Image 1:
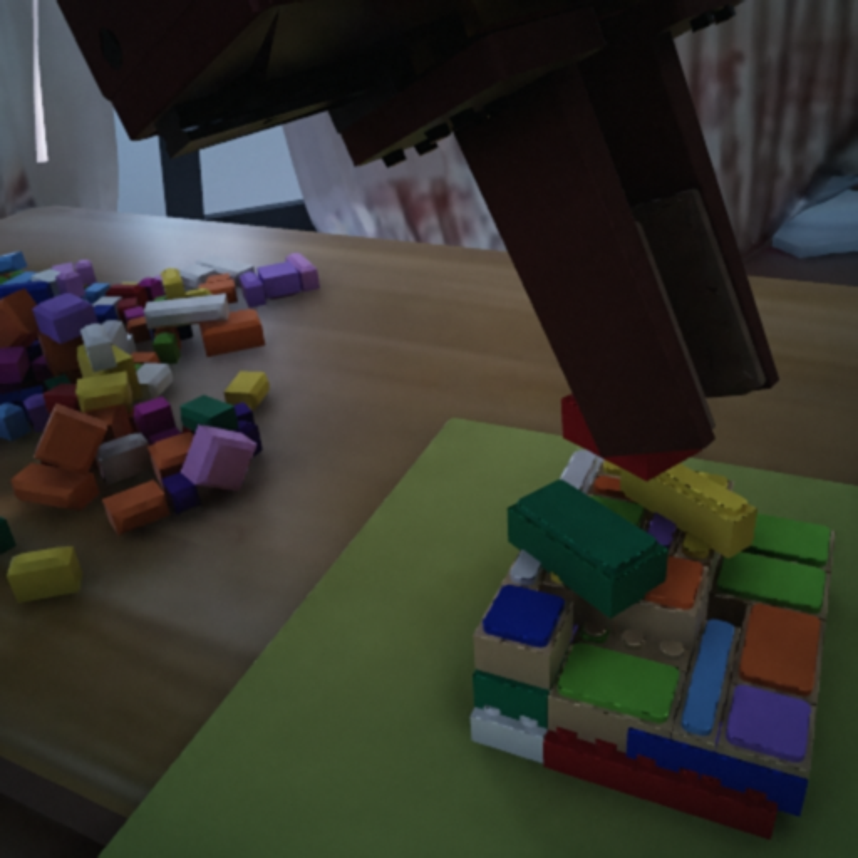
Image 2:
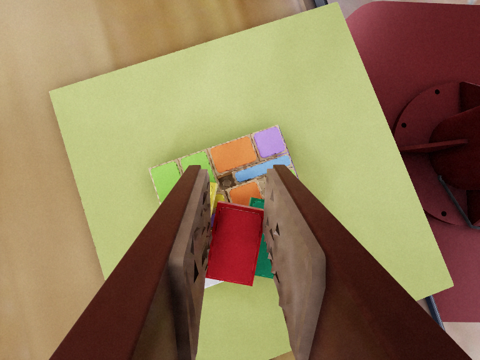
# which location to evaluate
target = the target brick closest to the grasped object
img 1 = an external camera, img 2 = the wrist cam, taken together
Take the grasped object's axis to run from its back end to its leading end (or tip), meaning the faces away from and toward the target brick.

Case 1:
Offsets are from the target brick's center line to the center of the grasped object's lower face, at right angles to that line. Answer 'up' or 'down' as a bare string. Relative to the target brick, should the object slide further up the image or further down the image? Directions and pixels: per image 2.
down
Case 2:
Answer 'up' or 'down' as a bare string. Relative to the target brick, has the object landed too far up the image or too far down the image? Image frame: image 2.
up
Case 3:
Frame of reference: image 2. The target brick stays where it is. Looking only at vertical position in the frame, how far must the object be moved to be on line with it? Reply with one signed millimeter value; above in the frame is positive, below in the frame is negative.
-2.6 mm
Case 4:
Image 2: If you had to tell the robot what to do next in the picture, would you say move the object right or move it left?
I'd say move it right.
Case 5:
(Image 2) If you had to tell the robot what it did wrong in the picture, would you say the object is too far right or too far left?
I'd say it's too far left.
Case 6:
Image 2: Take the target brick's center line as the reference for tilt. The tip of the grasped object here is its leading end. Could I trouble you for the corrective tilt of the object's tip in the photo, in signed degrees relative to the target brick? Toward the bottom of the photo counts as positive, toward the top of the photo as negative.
+3°
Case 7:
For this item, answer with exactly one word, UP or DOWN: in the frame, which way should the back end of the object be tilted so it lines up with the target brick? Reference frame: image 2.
UP
